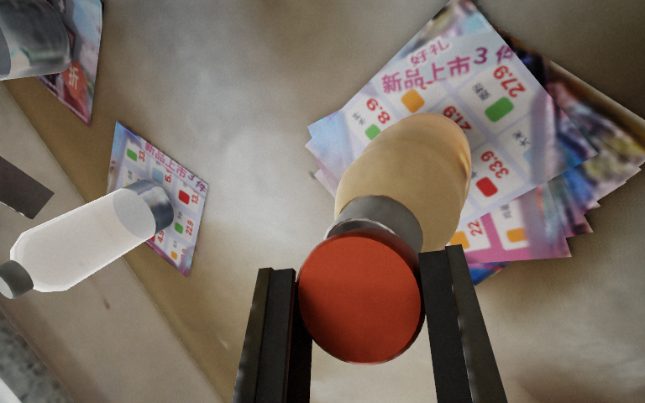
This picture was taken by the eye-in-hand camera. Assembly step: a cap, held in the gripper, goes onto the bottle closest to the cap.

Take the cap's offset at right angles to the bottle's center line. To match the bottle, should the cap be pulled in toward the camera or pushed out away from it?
Pulled in
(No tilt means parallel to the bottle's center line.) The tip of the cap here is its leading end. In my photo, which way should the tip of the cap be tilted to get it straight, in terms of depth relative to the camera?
Toward the camera
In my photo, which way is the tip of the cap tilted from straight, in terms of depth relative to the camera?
Away from the camera
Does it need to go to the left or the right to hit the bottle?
left
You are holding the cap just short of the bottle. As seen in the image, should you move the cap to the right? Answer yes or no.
No
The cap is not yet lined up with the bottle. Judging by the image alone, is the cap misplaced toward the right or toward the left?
Toward the right
